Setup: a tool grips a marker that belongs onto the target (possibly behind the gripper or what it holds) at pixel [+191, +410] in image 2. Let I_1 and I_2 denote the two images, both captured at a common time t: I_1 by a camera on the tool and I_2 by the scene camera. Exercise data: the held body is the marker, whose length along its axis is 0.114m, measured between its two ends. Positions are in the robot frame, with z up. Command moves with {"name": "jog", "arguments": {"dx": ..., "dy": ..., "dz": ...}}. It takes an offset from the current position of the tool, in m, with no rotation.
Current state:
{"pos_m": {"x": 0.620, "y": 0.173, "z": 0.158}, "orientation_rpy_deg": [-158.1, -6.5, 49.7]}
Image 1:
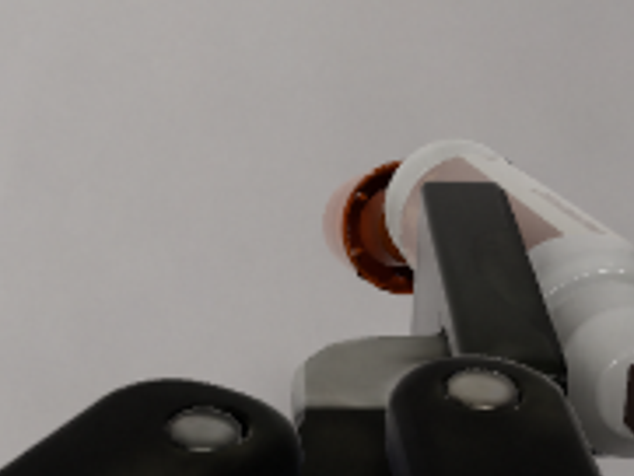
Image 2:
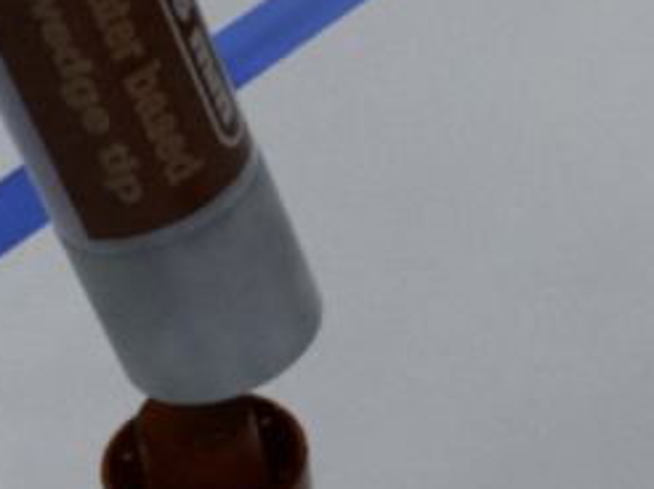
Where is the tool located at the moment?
{"x": 0.620, "y": 0.173, "z": 0.158}
